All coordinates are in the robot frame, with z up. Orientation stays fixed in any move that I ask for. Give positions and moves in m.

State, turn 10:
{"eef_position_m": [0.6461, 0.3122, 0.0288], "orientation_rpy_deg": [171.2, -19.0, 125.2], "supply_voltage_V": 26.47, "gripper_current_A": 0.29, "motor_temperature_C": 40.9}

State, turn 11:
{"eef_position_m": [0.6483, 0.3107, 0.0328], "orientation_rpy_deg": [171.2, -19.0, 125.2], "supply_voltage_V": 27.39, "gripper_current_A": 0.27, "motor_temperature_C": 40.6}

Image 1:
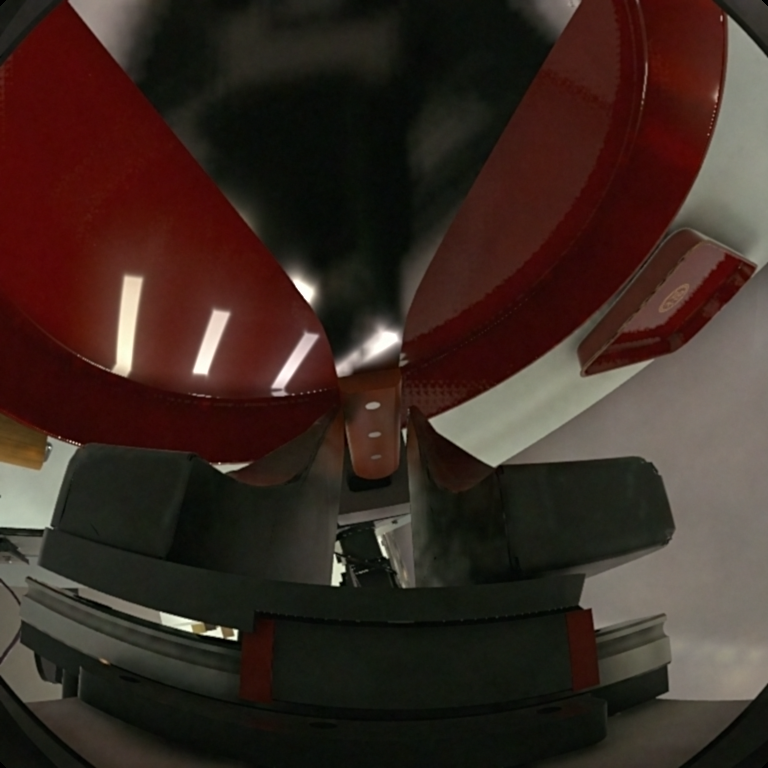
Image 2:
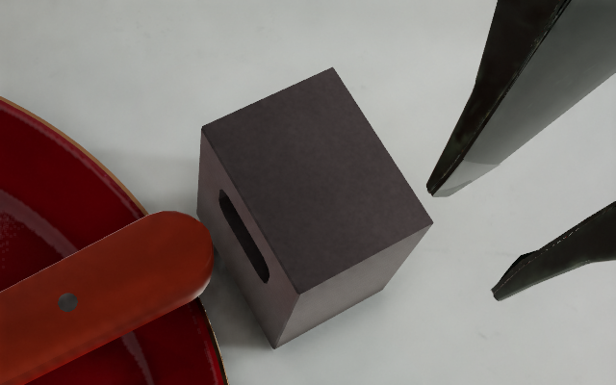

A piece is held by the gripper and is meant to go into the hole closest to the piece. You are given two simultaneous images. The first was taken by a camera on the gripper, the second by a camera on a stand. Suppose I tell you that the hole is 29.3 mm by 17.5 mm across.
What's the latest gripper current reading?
0.27 A

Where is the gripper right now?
[0.6483, 0.3107, 0.0328]

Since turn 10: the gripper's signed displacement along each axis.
[0.0022, -0.0015, 0.0040]
